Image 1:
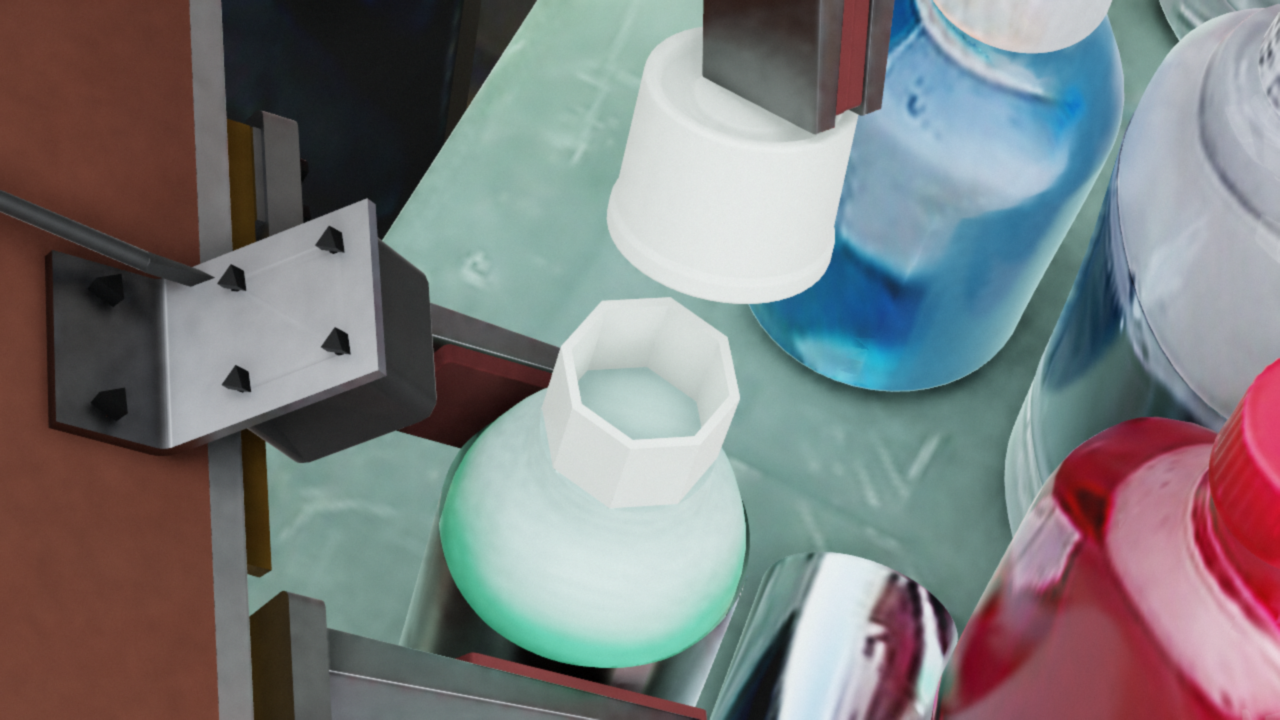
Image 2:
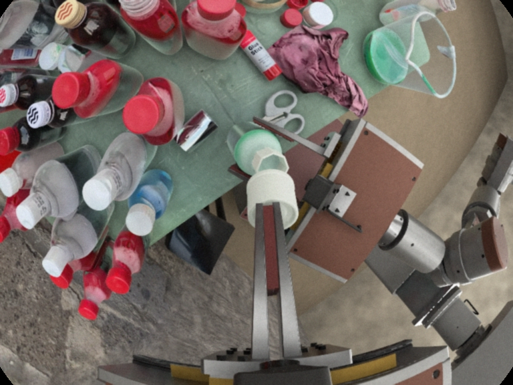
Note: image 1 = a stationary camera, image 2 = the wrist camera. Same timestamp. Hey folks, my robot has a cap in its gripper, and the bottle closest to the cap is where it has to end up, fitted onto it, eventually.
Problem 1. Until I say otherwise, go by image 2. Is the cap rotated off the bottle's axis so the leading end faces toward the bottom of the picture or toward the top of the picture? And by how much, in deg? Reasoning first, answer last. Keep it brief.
Leading end at [270, 186]
10 mm back along its center line: [271, 197]
If it were straight, that would be at [274, 193]
The difference has a component of 4.4 px toward the bottom of the picture
At about 1.45 px/mm, that's 4.4 / 1.45 = 3.0 mm
Its back end leans asin(3.0 / 10) = 17° that way, so its leading end points toward the top of the picture
Answer: Up, 17°

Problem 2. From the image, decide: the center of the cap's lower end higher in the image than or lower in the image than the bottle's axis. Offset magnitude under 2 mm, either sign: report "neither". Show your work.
Leading end at [270, 186], bottle at [273, 168]
Gap along the axis ≈ 22.5 mm
Pushed straight on, it lands at [261, 174]
Its miss has a component of 5.0 px toward the bottom of the picture
Scale that way ≈ 1.25 px/mm
Offset = 5.0 / 1.25 = 4.0 mm
Answer: Lower

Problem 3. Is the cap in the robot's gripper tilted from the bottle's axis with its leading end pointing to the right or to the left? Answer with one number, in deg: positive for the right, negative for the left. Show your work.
Leading end at [270, 186]
10 mm back along its center line: [271, 197]
If it were straight, that would be at [274, 193]
The difference has a component of 3.1 px to the left
At about 1.55 px/mm, that's 3.1 / 1.55 = 2.0 mm
Its back end leans asin(2.0 / 10) = 12° that way, so its leading end points to the right
Answer: 12
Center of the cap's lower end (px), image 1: [717, 241]
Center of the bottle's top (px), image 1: [650, 372]
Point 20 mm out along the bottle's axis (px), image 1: [676, 297]
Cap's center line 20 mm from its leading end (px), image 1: [744, 121]
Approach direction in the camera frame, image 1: [-0.17, 0.51, 0.84]
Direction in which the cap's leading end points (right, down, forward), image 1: [-0.17, 0.79, 0.60]
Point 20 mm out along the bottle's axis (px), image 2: [281, 178]
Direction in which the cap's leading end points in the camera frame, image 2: [-0.02, -0.69, 0.73]
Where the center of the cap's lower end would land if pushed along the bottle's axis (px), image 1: [687, 326]

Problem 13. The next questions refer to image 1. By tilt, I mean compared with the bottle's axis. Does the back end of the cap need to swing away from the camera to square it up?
No

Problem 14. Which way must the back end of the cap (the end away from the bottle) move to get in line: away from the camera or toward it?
Toward it
